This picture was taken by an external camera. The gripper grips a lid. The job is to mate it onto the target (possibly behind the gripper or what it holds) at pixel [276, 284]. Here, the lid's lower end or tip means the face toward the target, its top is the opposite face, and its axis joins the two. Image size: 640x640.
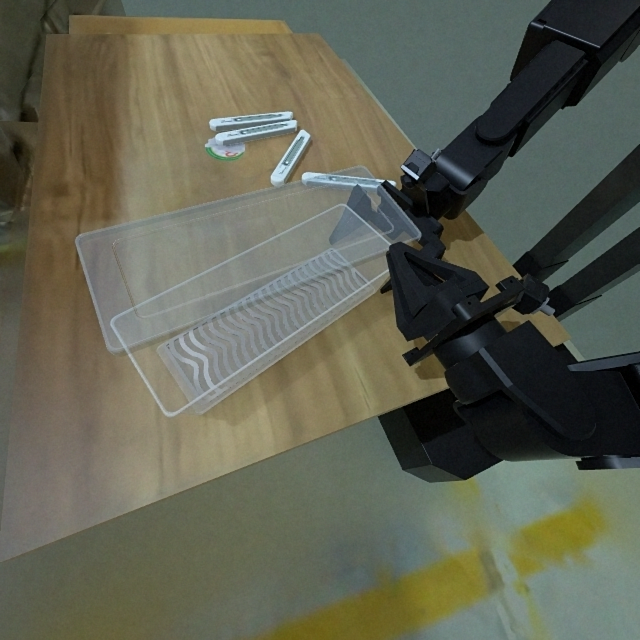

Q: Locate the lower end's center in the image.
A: (268, 242)

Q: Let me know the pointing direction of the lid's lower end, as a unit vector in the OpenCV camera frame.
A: [-0.15, 0.46, 0.88]

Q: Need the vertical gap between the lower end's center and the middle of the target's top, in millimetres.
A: 38.2 mm

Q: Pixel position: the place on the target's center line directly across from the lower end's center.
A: (276, 259)

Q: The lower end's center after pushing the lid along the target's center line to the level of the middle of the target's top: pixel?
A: (269, 268)

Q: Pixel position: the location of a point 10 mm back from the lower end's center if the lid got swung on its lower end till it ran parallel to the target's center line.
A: (267, 234)

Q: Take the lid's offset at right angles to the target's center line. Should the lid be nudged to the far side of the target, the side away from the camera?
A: No

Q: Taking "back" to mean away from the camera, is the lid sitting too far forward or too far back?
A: too far back

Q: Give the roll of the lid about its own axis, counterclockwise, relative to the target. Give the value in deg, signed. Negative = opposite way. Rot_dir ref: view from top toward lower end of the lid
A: -10

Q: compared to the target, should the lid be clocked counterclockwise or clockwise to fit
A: counterclockwise

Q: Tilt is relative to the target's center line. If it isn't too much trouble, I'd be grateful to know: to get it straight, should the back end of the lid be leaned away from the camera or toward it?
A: Away

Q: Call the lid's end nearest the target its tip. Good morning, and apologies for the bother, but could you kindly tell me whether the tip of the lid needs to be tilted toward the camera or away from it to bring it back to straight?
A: Toward
